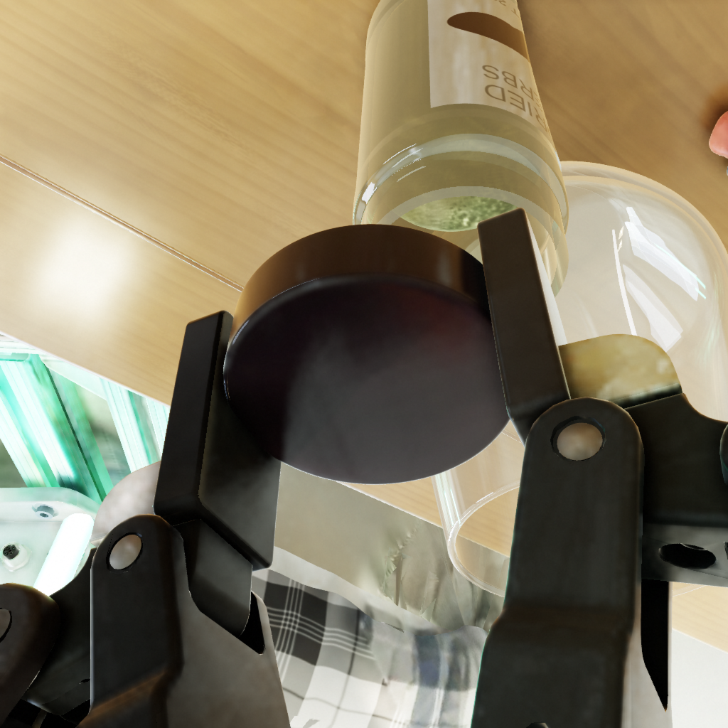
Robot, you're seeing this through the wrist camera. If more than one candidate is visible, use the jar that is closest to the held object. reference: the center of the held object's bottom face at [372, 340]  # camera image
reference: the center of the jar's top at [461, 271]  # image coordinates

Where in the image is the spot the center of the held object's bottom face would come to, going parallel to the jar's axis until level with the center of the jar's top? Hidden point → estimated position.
[377, 242]
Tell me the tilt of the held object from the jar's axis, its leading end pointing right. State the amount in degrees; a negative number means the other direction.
-2
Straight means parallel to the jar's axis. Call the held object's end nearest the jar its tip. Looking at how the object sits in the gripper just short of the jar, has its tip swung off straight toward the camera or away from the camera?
Its tip has swung 6° away from the camera.
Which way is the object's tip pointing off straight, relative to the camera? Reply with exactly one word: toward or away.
away
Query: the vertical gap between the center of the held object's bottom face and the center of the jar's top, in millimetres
23.5 mm
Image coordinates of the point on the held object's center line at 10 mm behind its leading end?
[371, 385]
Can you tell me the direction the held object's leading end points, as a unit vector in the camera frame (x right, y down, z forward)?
[0.02, -0.69, 0.73]
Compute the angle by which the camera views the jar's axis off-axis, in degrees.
43°
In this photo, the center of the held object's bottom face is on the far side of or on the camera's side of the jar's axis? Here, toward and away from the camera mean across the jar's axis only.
camera's side
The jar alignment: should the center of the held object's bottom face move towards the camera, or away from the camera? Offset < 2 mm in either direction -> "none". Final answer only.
away
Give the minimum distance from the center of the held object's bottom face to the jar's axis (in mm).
17.0 mm
